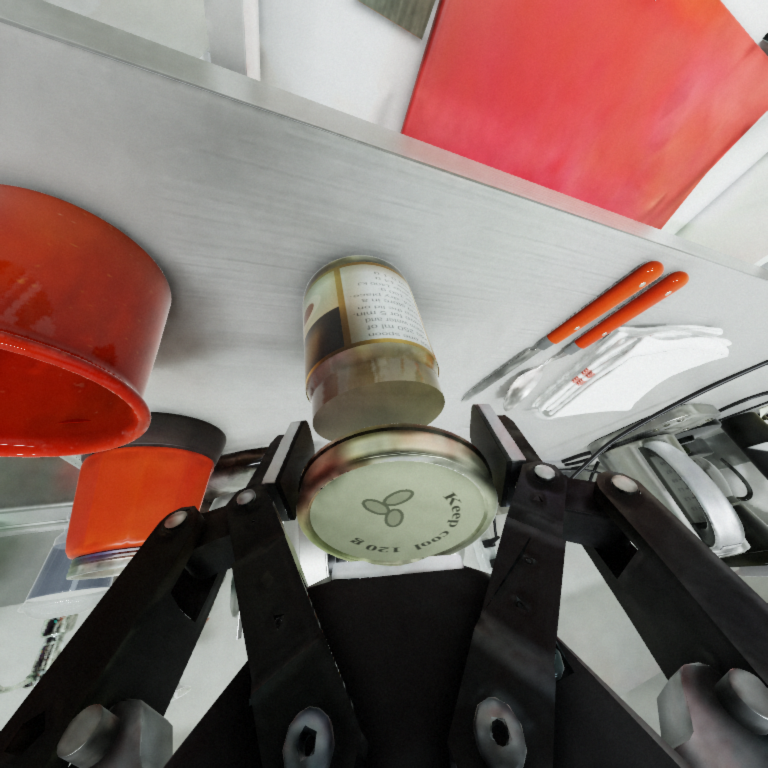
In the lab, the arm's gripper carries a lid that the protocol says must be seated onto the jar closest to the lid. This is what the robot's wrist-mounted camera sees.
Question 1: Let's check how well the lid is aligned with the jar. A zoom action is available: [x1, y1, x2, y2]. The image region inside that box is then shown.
[240, 260, 600, 620]
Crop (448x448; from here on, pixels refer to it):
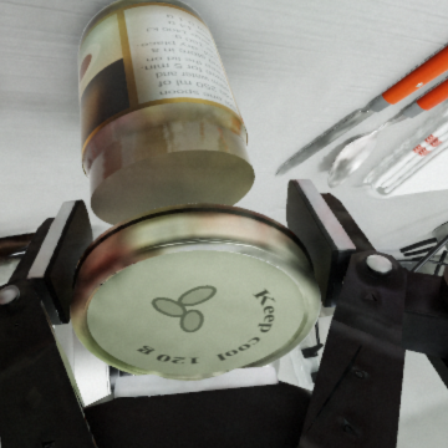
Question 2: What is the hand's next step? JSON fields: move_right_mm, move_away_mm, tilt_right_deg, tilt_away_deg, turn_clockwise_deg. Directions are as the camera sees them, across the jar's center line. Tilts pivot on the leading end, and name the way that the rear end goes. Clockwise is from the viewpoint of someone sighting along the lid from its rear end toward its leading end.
{"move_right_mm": -0.1, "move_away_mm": 11.8, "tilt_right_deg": 6, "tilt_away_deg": 24, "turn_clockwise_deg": 0}
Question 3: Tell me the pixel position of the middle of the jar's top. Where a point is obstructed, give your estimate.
[174, 196]
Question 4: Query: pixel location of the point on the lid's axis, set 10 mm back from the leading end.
[195, 320]
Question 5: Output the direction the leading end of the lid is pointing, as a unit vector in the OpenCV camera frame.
[-0.03, -0.55, 0.83]
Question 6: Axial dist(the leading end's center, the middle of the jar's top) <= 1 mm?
No
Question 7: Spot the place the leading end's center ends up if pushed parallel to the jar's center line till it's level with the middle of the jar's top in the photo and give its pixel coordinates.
[172, 183]
